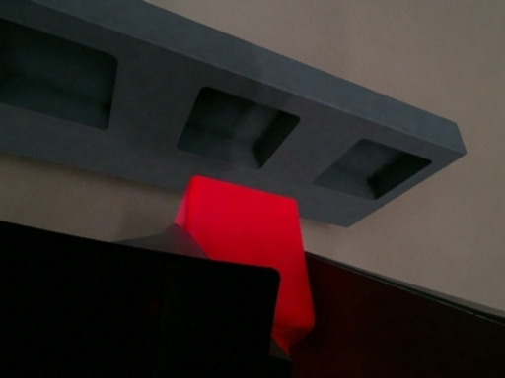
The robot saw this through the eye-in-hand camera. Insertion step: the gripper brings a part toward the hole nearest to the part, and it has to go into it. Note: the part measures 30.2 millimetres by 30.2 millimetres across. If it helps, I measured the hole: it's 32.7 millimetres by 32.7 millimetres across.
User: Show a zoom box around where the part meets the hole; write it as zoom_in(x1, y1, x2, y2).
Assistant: zoom_in(130, 50, 380, 300)
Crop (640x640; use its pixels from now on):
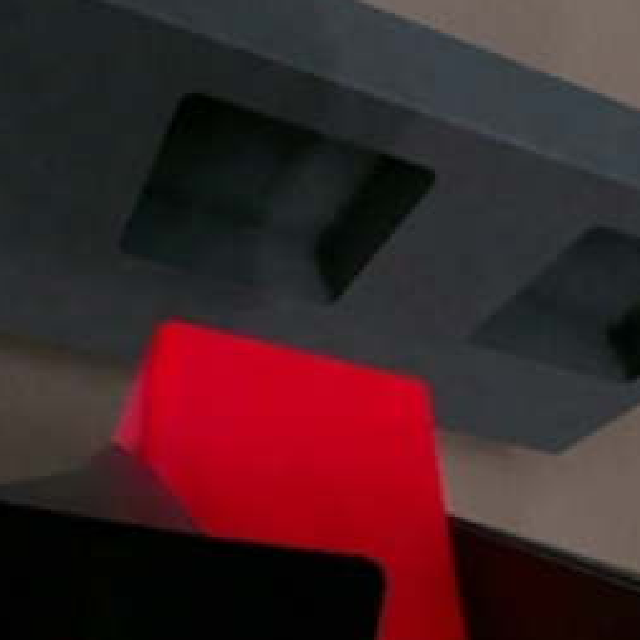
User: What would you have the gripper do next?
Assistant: Tilt the part's rear end 13 degrees away from the viewer, pivoting on its leading end. Twist it 2 degrees clockwise, as seen from its rear end. Shift the part 1.8 mm toward the viewer. Then push it straight in.
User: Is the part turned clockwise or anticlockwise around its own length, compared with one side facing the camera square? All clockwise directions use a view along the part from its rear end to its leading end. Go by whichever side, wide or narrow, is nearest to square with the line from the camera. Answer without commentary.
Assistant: clockwise
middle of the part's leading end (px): (254, 436)
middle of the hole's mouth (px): (269, 214)
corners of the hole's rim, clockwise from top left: (185, 87), (443, 172), (330, 308), (115, 251)
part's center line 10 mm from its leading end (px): (253, 509)
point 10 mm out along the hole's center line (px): (265, 277)
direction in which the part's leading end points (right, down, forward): [-0.04, -0.72, 0.69]
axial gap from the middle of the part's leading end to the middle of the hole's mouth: 31.3 mm
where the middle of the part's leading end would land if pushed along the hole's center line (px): (266, 223)
